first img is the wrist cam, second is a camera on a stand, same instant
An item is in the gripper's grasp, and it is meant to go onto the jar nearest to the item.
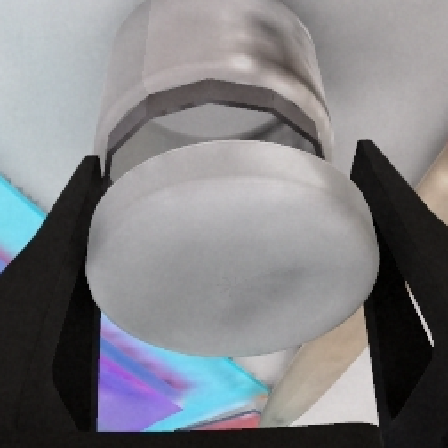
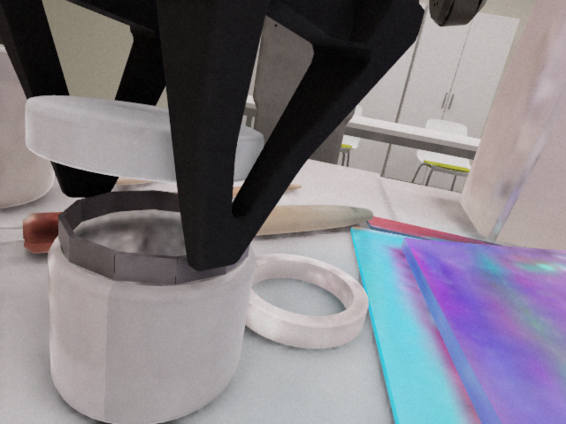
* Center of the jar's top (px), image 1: (215, 190)
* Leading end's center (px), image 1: (231, 245)
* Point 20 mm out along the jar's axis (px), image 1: (218, 256)
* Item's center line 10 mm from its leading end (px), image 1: (233, 283)
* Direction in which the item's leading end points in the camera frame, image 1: [-0.11, -0.71, 0.69]
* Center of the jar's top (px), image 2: (163, 217)
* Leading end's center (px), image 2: (154, 153)
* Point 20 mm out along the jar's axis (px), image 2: (168, 152)
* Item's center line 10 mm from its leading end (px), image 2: (157, 117)
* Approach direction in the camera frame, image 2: [-0.17, 0.93, 0.31]
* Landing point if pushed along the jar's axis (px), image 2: (150, 215)
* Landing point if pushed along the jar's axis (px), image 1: (228, 182)
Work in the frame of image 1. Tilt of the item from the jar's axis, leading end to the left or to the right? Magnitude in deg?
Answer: 0°
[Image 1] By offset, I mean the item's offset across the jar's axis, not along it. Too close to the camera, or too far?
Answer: Too close.
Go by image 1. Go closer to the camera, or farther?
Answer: Farther.
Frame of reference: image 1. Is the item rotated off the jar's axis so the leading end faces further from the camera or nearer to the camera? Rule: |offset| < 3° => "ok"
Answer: ok
